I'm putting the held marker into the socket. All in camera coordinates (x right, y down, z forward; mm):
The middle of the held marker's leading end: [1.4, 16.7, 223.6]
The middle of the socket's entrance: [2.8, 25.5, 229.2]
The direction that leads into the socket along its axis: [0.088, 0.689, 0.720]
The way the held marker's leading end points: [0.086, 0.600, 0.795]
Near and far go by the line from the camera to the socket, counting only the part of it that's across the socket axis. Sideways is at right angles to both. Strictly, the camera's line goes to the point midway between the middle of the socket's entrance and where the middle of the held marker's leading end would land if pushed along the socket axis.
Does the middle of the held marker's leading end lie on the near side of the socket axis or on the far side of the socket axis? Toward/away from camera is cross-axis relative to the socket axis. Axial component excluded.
far side

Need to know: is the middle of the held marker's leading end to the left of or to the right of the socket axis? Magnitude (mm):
left, 0.3 mm

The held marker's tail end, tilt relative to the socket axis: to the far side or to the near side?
near side
